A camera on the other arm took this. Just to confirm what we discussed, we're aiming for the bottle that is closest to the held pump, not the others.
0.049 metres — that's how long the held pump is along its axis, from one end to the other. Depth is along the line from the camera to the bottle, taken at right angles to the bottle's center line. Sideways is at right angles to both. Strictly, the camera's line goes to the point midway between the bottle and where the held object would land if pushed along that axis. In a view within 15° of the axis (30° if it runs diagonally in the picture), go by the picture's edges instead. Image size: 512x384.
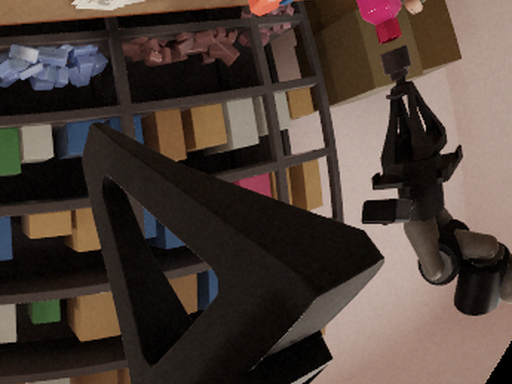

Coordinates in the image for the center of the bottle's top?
(390, 39)
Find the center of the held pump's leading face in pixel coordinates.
(393, 50)
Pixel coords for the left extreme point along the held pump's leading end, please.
(379, 55)
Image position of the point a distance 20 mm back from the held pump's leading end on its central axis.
(397, 68)
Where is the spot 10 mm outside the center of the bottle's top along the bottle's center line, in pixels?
(393, 48)
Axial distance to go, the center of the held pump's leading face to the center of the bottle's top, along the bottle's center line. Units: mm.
11.3 mm
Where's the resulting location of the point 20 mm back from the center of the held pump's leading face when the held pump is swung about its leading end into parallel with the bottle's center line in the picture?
(397, 68)
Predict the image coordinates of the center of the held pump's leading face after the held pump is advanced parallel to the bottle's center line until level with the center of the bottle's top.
(390, 40)
